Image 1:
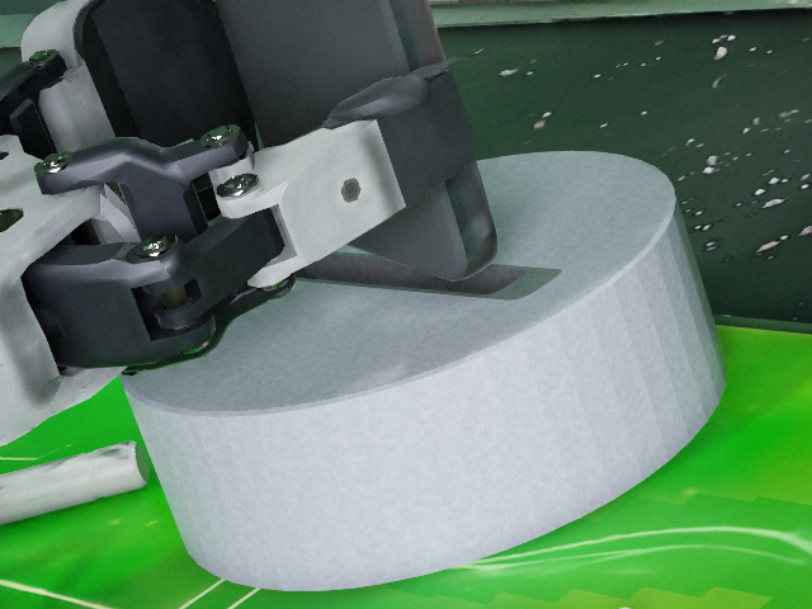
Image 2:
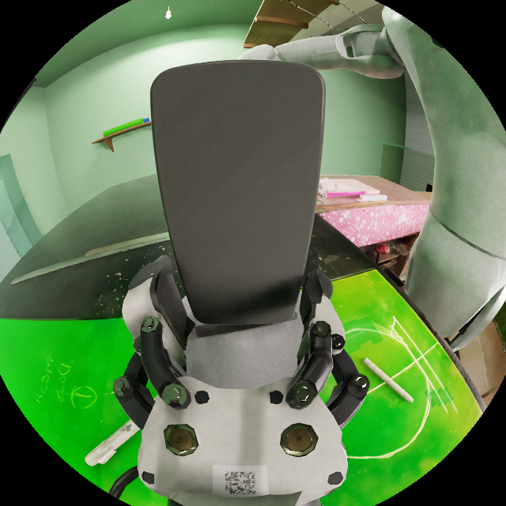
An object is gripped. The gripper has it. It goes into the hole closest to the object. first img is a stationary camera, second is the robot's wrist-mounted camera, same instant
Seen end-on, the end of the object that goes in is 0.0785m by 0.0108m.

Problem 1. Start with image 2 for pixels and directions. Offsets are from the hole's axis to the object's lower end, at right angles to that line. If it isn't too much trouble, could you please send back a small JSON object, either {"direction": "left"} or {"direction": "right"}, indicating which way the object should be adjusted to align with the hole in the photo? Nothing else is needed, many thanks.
{"direction": "left"}
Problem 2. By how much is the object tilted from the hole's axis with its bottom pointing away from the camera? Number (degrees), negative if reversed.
1
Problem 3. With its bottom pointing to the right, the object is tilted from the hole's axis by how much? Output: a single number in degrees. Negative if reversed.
-3
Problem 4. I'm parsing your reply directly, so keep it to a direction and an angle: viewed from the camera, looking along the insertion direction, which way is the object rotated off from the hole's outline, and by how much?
clockwise 10°
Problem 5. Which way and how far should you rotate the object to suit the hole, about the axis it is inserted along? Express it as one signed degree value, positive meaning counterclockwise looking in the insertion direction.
+10°
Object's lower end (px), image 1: x=396, y=251
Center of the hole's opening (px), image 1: x=393, y=272
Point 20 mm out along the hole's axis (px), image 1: x=365, y=193
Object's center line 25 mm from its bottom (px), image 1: x=364, y=152
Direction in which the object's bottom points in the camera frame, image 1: [0.28, 0.87, 0.40]
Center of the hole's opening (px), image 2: x=239, y=324
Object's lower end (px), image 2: x=244, y=320
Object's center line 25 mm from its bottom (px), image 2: x=243, y=300
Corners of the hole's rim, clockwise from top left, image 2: x=192, y=326, x=283, y=309, x=287, y=320, x=192, y=338
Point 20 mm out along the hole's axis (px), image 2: x=236, y=310
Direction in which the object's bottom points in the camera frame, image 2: [0.00, 0.82, 0.57]
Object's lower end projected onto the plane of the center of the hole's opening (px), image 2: x=244, y=324
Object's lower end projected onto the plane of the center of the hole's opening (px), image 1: x=404, y=275
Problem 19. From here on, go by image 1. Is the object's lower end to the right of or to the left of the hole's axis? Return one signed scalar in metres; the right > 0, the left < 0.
0.002
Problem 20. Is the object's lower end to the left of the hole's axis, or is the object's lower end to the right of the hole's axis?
Right
